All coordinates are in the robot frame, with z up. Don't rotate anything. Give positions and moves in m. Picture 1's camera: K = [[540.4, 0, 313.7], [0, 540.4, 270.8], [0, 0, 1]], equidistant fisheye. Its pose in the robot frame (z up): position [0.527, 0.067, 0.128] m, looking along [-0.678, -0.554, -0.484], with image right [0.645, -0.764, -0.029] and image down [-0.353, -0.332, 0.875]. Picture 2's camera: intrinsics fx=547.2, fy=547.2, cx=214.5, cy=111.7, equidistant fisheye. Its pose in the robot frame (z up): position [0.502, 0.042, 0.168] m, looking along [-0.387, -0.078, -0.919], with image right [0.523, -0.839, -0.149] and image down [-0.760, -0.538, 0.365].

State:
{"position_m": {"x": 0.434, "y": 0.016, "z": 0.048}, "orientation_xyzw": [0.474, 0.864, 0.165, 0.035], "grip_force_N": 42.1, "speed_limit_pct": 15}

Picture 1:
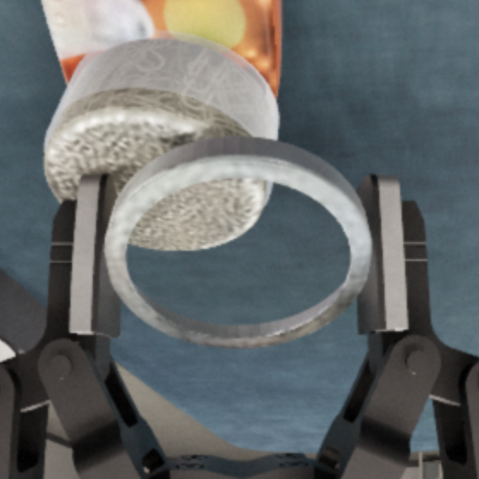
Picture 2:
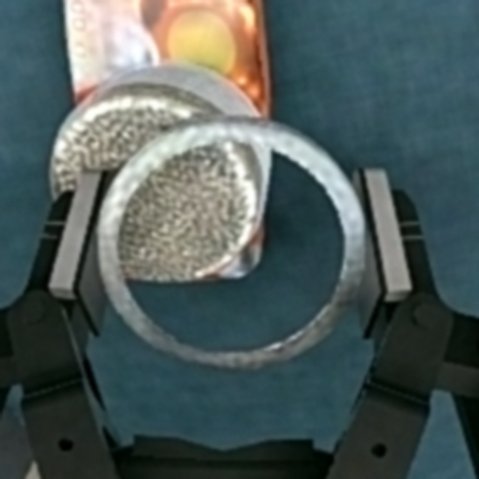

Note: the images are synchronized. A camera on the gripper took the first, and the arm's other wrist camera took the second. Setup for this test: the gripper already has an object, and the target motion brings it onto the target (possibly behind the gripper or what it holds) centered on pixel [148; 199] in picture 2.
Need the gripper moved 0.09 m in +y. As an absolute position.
{"x": 0.434, "y": 0.106, "z": 0.048}
